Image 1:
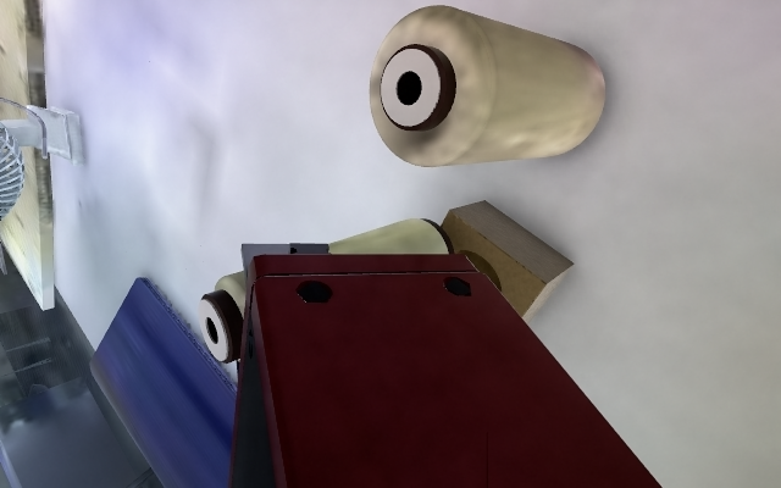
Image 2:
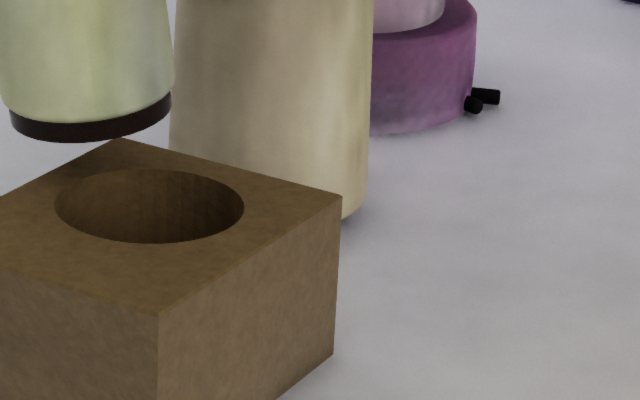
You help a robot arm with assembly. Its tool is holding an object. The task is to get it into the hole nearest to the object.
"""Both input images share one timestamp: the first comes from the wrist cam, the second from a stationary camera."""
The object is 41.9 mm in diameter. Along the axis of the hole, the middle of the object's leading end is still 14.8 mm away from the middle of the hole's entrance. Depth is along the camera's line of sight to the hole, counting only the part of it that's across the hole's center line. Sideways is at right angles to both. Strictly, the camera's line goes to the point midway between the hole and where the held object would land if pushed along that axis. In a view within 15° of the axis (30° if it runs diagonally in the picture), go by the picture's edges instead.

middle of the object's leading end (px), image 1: (426, 253)
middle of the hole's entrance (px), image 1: (465, 288)
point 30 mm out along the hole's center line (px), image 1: (435, 304)
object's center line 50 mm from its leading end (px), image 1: (357, 278)
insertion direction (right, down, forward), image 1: [0.63, -0.20, 0.75]
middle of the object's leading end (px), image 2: (91, 110)
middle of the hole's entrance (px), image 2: (149, 204)
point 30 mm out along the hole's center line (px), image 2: (151, 83)
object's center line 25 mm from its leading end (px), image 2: (79, 12)
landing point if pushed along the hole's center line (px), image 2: (91, 167)
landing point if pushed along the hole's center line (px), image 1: (441, 247)

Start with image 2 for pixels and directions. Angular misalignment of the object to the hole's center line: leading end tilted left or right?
right

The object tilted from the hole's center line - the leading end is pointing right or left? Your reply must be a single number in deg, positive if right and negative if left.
7

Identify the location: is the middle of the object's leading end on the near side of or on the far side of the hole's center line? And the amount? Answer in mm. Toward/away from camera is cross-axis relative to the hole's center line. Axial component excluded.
far side, 22.6 mm

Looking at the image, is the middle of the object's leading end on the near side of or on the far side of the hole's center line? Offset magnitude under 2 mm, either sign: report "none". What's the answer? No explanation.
far side

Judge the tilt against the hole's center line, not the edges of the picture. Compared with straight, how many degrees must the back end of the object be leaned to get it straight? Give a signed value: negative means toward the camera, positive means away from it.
+2°

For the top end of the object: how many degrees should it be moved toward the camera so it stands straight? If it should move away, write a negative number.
-2°
